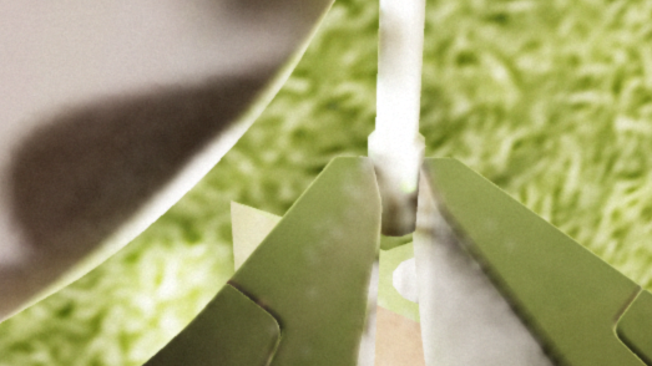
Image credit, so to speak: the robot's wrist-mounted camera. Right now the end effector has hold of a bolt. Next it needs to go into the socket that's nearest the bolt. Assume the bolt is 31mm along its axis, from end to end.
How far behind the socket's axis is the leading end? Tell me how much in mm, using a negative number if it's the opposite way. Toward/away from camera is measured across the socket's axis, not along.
-4
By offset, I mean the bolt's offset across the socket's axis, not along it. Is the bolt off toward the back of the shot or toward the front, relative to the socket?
Toward the front
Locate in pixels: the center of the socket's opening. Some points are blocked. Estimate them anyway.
(429, 280)
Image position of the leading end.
(393, 219)
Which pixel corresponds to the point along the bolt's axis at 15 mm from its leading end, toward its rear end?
(398, 102)
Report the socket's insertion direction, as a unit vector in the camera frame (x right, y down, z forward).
[0.03, 0.85, 0.53]
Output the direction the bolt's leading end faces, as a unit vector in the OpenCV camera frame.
[0.03, 0.84, 0.54]
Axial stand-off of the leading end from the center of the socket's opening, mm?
11 mm
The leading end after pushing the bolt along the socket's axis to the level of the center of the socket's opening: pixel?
(390, 298)
